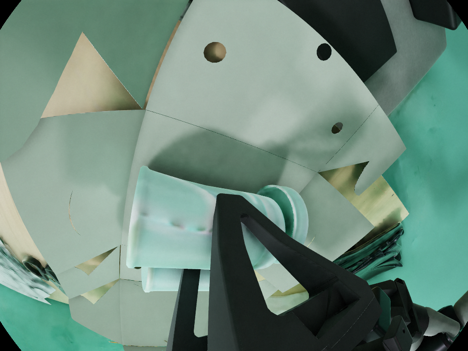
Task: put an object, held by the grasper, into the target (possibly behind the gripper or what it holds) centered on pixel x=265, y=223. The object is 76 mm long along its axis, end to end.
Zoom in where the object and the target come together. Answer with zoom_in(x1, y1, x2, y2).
zoom_in(70, 60, 310, 300)
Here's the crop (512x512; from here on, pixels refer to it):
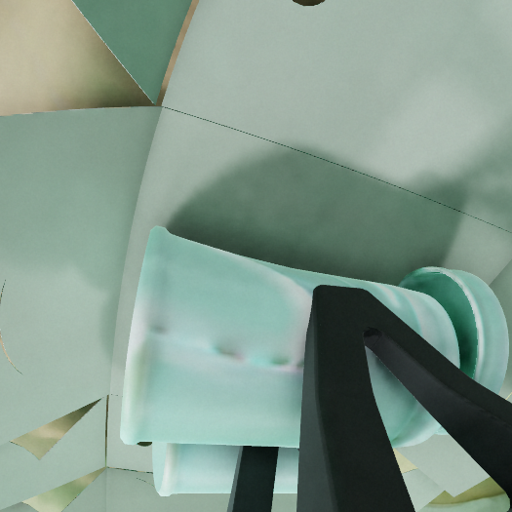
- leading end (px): (403, 368)
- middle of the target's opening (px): (417, 349)
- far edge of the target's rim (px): (372, 347)
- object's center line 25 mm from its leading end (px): (329, 362)
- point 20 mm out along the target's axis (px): (360, 343)
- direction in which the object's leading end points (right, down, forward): [0.86, 0.22, 0.46]
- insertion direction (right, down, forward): [0.86, 0.22, 0.47]
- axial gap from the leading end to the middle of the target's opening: 3 mm
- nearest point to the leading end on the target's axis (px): (410, 349)
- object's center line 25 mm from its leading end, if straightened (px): (329, 362)
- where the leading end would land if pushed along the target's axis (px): (410, 369)
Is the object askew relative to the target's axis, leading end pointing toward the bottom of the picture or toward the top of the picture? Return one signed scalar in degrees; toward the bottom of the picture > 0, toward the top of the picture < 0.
0
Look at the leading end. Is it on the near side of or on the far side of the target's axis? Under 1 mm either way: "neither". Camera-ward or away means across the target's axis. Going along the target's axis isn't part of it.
far side
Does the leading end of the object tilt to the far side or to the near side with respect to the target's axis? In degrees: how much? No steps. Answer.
0°
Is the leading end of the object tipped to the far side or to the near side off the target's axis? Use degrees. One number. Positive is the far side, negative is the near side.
0
